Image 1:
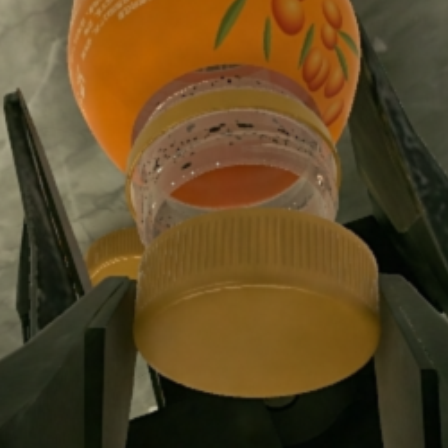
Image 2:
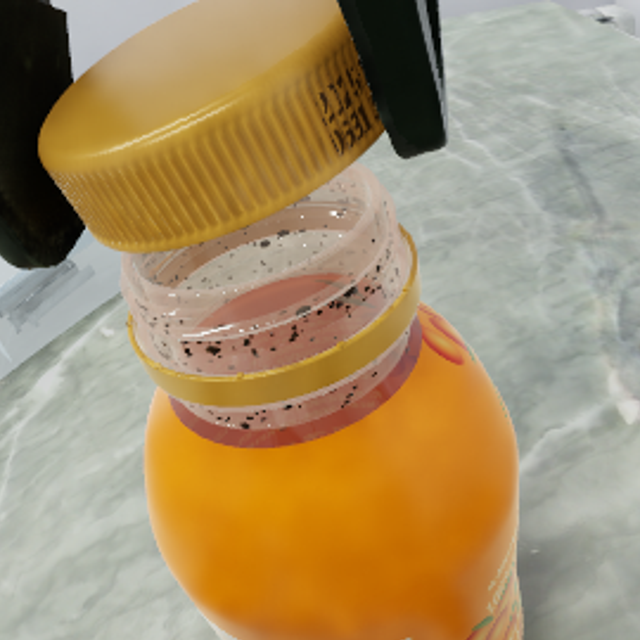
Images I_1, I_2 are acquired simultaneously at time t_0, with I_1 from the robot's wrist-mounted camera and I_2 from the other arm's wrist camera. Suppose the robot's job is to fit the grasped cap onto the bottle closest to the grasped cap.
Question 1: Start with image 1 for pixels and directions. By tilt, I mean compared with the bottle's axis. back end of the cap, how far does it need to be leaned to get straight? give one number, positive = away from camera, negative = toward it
-6°
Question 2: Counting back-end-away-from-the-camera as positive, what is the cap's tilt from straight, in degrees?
6 degrees
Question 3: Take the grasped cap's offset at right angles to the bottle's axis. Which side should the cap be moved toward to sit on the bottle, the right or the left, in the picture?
left
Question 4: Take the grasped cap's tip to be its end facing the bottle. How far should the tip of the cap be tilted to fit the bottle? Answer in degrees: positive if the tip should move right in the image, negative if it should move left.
-8°
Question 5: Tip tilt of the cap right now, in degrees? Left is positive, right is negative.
-8°
